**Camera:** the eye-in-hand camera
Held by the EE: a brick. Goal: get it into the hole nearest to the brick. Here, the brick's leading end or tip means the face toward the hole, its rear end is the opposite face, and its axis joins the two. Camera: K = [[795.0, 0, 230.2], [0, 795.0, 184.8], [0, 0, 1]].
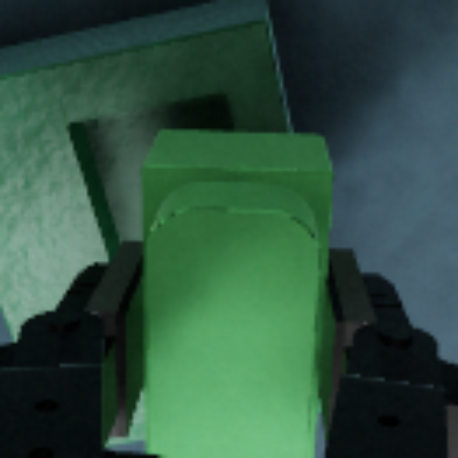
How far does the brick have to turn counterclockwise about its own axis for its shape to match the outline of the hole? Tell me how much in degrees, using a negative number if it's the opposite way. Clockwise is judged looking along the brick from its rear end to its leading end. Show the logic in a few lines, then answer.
Across its leading end, its midline runs from (158, 279) to (314, 285)
Matched to the hole, that would run from (161, 295) to (313, 268)
So it's rolled about 14° clockwise
Final answer: +14

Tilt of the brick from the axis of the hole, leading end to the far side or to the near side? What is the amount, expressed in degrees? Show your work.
Leading end at (236, 282)
30 mm back along its center line: (230, 361)
If it were straight, that would be at (233, 371)
The difference has a component of 9.4 px to the near side
At about 4.89 px/mm, that's 9.4 / 4.89 = 1.9 mm
Its rear end leans asin(1.9 / 30) = 4° that way, so its leading end points to the far side
Final answer: far side, 4°

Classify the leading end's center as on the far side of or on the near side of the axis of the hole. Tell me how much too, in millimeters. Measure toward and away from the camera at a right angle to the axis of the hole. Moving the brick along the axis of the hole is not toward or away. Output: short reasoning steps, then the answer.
Leading end at (236, 282), hole at (182, 245)
Gap along the axis ≈ 18.9 mm
Pushed straight in, it lands at (238, 239)
Its miss has a component of 11.2 px to the near side
Scale that way ≈ 3.91 px/mm
Offset = 11.2 / 3.91 = 2.9 mm
Final answer: near side, 2.9 mm
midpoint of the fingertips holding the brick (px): (235, 302)
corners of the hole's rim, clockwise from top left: (65, 124), (226, 91), (286, 353), (145, 376)
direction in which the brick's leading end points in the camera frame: [0.04, -0.33, 0.94]
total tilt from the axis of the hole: 4°
